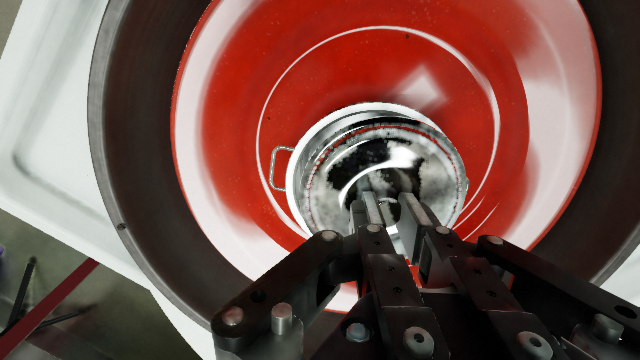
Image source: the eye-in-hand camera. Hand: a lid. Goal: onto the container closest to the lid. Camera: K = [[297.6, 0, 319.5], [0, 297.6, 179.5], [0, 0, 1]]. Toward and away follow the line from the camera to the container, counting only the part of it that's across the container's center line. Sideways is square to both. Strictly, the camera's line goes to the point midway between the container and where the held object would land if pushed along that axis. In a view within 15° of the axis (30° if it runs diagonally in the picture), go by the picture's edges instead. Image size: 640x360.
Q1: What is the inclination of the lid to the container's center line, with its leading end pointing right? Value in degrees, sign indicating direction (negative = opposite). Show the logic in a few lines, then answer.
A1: Leading end at (381,197)
10 mm back along its center line: (384,206)
If it were straight, that would be at (384,206)
The difference has a component of 0.1 px right
At about 1.82 px/mm, that's 0.1 / 1.82 = 0.1 mm
Its rear end leans asin(0.1 / 10) = 1° that way, so its leading end points left
Answer: -1

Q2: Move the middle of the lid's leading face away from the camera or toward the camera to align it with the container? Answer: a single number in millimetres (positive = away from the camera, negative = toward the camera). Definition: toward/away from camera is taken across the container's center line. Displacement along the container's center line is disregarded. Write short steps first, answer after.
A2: Leading end at (381,197), container at (370,188)
Gap along the axis ≈ 1.4 mm
Pushed straight on, it lands at (380,196)
Its miss has a component of 10.6 px away from the camera
Scale that way ≈ 1.49 px/mm
Offset = 10.6 / 1.49 = 7.1 mm
Answer: -7.1
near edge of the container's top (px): (343,107)
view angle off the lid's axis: 30 degrees
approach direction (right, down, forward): [0.02, -0.43, 0.90]
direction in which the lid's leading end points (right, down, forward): [0.02, -0.42, 0.91]
